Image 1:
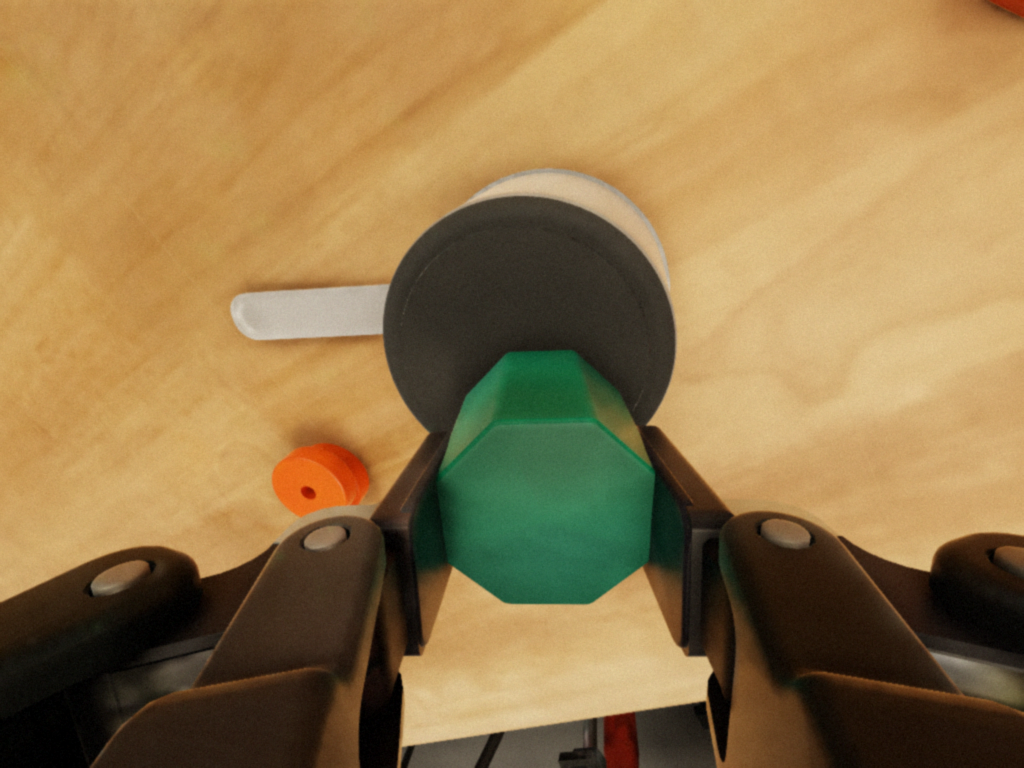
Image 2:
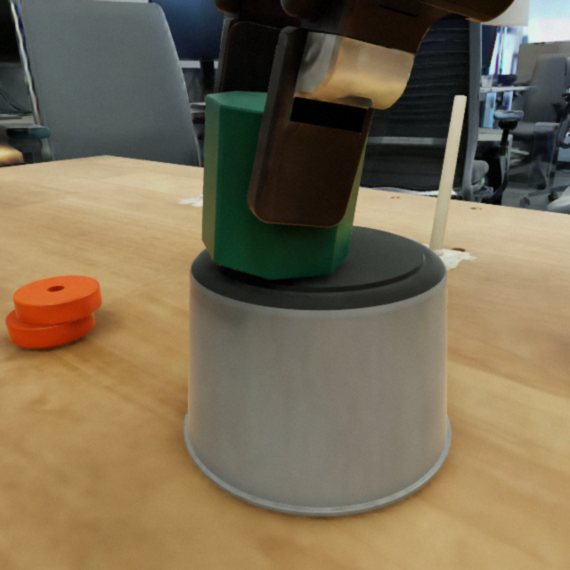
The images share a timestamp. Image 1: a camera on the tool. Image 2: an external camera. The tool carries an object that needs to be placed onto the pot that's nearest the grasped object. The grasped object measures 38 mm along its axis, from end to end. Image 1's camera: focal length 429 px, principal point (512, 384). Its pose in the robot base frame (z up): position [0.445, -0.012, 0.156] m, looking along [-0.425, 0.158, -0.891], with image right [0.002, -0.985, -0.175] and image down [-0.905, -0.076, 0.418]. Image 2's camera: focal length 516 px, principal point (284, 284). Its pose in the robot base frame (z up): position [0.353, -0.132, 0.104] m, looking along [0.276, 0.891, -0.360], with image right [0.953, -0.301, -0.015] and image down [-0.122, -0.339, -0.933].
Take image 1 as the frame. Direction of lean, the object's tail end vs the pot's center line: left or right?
Right
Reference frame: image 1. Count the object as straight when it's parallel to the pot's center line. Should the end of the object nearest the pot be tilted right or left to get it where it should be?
right
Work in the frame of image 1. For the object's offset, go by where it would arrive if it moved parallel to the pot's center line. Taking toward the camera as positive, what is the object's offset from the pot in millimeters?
-12.6 mm
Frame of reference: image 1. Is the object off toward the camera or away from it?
away
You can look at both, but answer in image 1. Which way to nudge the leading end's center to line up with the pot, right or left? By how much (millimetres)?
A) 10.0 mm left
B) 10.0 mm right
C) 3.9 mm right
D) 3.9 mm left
A
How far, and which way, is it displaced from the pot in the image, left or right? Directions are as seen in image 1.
10.0 mm right
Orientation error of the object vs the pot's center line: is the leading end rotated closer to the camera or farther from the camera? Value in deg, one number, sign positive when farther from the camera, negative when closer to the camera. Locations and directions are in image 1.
6
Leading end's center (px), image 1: (541, 422)
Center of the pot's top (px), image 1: (518, 360)
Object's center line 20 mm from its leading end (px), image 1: (543, 465)
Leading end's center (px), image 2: (274, 248)
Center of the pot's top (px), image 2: (316, 249)
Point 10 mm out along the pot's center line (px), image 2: (316, 216)
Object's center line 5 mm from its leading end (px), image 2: (276, 231)
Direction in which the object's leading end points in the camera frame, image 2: [-0.10, 0.89, 0.45]
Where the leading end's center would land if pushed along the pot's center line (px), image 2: (275, 261)
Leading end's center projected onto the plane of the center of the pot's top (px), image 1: (543, 415)
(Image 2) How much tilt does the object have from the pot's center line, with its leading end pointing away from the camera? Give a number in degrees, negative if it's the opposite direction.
6
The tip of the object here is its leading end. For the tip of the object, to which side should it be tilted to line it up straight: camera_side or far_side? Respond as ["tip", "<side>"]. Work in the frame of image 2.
["tip", "camera_side"]
